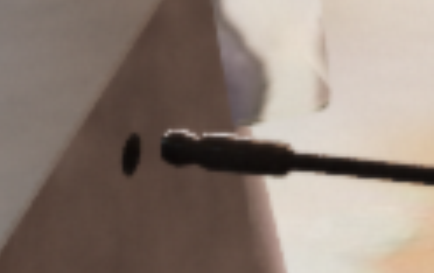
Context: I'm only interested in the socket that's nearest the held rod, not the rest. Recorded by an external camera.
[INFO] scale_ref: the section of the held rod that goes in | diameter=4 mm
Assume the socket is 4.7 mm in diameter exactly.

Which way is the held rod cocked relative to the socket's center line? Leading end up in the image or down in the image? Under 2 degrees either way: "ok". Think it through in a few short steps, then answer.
Leading end at (162,147)
20 mm back along its center line: (346,166)
If it were straight, that would be at (344,178)
The difference has a component of 12.0 px up in the image
At about 10.0 px/mm, that's 12.0 / 10.0 = 1.2 mm
Its tail end leans asin(1.2 / 20) = 3° that way, so its leading end points down in the image
Answer: Down
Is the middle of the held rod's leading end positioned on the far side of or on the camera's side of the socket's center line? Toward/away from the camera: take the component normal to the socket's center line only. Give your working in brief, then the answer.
Leading end at (162,147), socket at (131,155)
Gap along the axis ≈ 6.2 mm
Pushed straight in, it lands at (107,137)
Its miss has a component of 27.0 px towards the camera
Scale that way ≈ 3.84 px/mm
Offset = 27.0 / 3.84 = 7.0 mm
Answer: Camera's side
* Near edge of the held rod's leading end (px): (155,145)
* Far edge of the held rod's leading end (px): (169,148)
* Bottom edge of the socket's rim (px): (127,177)
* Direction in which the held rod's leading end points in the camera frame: [-0.93, -0.09, 0.36]
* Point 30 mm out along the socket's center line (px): (400,202)
